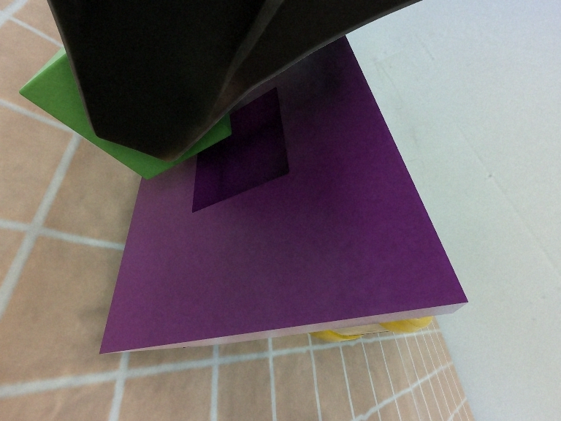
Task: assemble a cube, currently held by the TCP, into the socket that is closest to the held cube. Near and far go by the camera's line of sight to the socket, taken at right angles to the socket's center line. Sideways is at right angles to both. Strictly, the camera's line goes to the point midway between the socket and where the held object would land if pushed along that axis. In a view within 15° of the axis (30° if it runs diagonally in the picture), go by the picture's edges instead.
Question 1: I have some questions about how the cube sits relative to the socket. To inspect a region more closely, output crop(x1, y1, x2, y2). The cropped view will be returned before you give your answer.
crop(110, 50, 340, 280)
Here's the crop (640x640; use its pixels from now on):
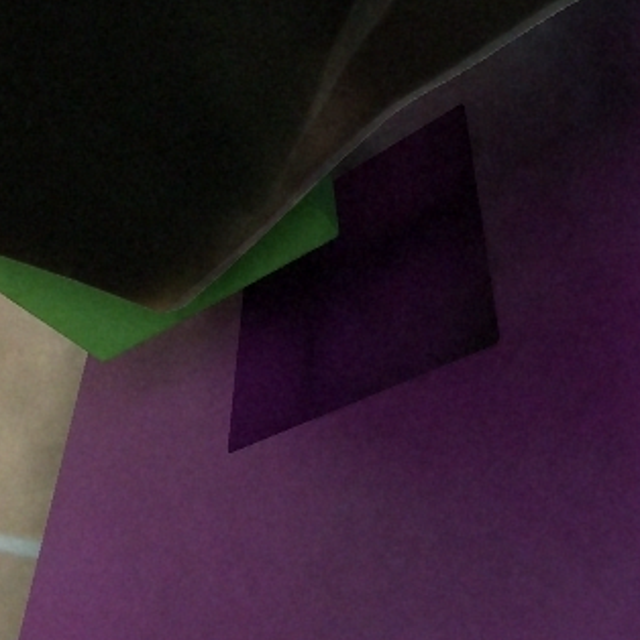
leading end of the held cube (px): (222, 219)
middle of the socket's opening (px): (348, 274)
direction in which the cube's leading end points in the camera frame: [0.42, 0.49, 0.77]
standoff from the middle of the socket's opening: 6.3 mm
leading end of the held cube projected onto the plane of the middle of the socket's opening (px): (259, 249)
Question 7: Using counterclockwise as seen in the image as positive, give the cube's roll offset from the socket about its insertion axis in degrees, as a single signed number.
9.0
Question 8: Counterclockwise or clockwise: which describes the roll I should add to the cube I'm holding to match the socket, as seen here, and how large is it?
Clockwise, 9.0°.
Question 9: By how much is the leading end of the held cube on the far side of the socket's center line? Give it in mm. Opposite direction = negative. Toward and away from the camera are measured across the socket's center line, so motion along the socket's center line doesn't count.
19.9
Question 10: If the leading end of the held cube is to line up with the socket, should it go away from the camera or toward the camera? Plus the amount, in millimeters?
toward, 19.9 mm
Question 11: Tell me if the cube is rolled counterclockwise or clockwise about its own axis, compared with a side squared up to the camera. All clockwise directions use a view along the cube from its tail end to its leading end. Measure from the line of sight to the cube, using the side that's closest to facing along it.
clockwise
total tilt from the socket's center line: 7.9°
